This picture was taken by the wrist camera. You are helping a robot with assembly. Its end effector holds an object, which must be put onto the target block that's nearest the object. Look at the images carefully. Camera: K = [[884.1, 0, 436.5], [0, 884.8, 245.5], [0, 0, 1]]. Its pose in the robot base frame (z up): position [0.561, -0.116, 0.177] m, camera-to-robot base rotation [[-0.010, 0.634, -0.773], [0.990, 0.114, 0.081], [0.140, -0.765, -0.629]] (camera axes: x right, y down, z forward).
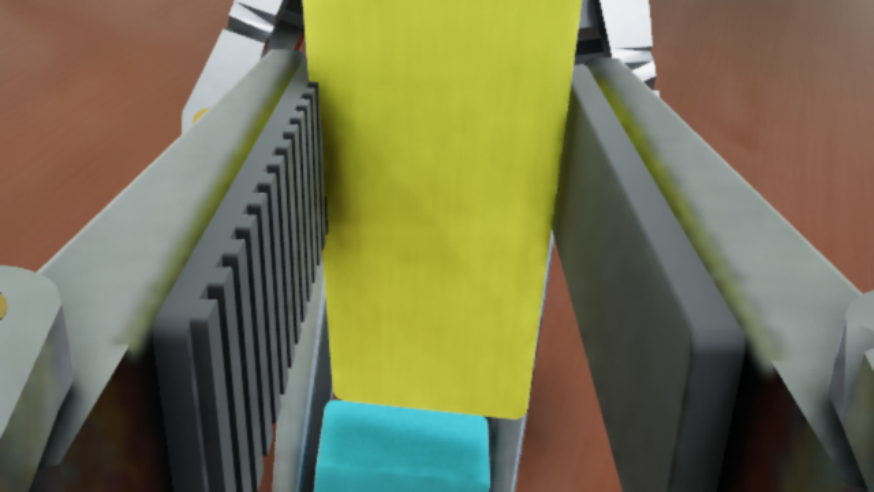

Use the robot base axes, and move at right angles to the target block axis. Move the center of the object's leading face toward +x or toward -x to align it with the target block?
-x
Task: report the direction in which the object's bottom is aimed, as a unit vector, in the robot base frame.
[0.00, 0.12, -0.99]
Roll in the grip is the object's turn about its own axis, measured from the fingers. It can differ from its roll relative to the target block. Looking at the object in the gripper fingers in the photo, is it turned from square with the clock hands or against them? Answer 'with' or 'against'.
with
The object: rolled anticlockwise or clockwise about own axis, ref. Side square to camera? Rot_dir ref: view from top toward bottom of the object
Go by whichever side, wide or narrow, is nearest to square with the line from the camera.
clockwise
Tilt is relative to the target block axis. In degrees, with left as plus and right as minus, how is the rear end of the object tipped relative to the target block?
+7°
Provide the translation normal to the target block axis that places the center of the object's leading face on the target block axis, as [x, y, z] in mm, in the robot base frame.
[-2.4, -2.2, 0.0]
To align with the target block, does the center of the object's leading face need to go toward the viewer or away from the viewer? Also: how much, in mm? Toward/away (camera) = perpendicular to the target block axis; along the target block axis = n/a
away, 2.1 mm
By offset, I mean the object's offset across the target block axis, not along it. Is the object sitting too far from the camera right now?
No
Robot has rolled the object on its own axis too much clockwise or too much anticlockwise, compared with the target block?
clockwise
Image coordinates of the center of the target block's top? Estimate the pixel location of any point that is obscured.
(406, 438)
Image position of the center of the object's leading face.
(433, 378)
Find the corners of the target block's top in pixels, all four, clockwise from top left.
(326, 396), (487, 412), (490, 482), (316, 466)
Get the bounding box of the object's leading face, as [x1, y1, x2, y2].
[333, 338, 528, 422]
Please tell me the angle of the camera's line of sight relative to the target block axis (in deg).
39°
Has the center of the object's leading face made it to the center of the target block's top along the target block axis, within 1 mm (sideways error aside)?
no
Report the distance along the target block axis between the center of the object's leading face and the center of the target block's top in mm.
17.7 mm
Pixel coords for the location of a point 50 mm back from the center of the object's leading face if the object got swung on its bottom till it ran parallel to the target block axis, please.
(493, 90)
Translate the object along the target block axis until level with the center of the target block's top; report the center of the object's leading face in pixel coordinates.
(419, 451)
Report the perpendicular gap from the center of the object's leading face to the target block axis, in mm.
3.3 mm
